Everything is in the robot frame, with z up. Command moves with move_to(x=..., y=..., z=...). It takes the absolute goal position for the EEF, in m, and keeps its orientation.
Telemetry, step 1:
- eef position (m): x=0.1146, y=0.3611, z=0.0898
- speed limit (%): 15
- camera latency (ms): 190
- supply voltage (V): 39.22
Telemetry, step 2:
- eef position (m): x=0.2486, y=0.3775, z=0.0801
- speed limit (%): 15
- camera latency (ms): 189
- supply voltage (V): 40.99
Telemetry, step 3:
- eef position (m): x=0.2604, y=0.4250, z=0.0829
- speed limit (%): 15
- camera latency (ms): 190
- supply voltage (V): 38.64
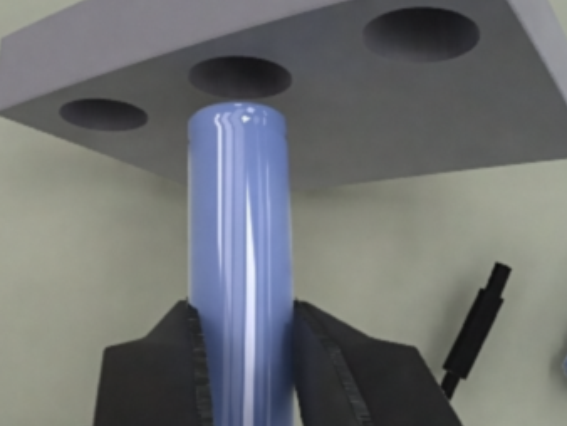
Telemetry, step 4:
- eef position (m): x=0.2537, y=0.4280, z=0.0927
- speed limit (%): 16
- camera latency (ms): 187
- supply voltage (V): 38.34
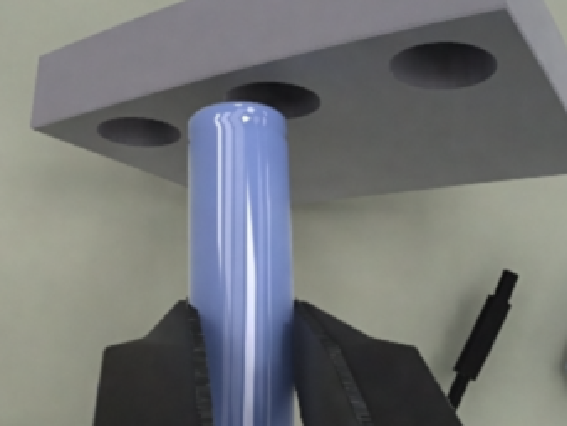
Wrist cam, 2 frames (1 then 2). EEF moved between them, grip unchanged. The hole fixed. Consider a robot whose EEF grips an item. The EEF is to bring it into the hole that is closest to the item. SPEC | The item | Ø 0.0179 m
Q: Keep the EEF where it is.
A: move_to(x=0.2537, y=0.4280, z=0.0927)
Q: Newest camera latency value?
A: 187 ms
